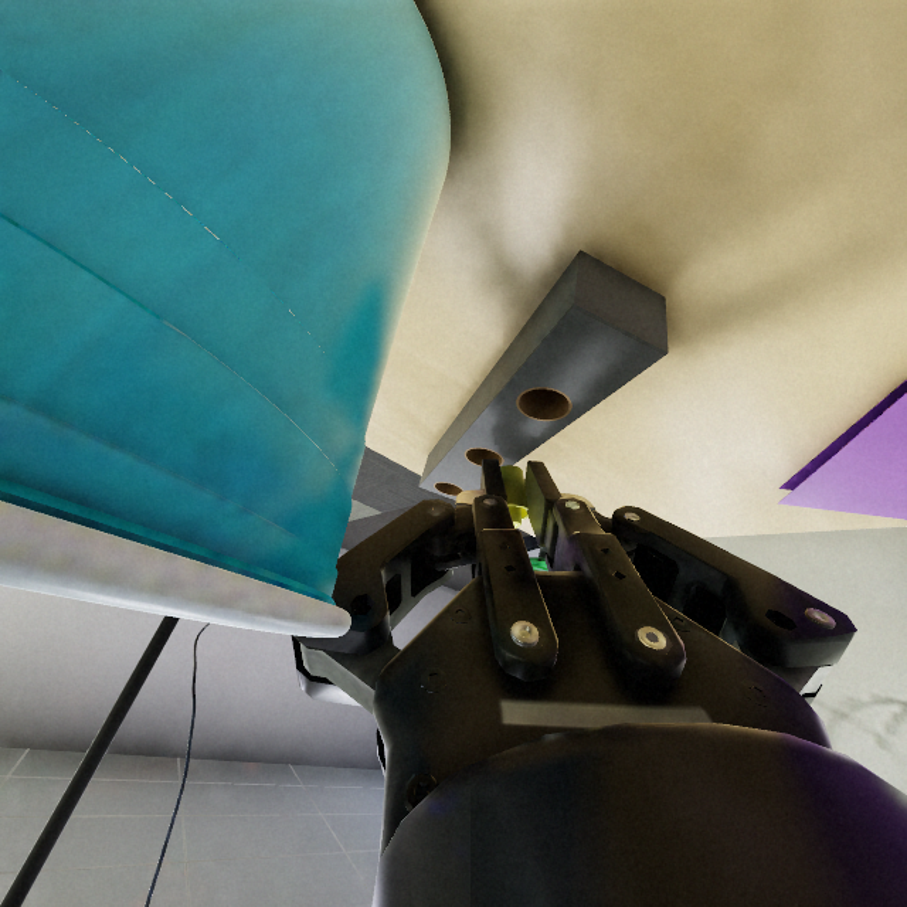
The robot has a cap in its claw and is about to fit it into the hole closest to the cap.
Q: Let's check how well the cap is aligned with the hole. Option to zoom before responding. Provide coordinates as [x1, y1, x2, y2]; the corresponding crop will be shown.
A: [420, 400, 590, 570]
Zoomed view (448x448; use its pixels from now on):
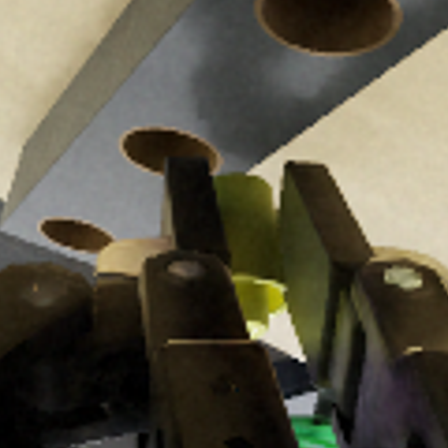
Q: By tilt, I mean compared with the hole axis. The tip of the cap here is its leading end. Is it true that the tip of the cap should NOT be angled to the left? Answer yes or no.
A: yes
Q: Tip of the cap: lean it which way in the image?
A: Right
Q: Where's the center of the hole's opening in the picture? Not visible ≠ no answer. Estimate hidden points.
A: (169,154)
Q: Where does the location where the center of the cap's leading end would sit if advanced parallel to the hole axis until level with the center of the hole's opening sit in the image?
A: (241,153)
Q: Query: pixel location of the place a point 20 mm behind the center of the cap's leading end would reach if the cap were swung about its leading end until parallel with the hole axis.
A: (214,292)
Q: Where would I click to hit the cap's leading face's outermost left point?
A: (194,192)
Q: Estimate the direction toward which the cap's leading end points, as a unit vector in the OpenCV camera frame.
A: [0.03, -0.82, 0.57]
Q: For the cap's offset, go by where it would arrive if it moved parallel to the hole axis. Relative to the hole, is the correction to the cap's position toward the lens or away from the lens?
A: Away from the lens
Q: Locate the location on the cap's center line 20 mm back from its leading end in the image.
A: (240,289)
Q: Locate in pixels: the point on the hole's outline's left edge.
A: (122,144)
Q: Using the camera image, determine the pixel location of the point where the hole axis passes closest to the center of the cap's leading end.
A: (160,193)
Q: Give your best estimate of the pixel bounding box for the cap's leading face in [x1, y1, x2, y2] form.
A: [194, 172, 272, 214]
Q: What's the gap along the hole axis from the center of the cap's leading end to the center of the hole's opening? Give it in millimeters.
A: 8.9 mm
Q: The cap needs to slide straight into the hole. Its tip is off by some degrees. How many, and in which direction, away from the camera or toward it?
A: 6.8 degrees, away from the camera.
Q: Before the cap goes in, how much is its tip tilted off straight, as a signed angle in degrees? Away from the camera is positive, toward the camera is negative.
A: +6.8°
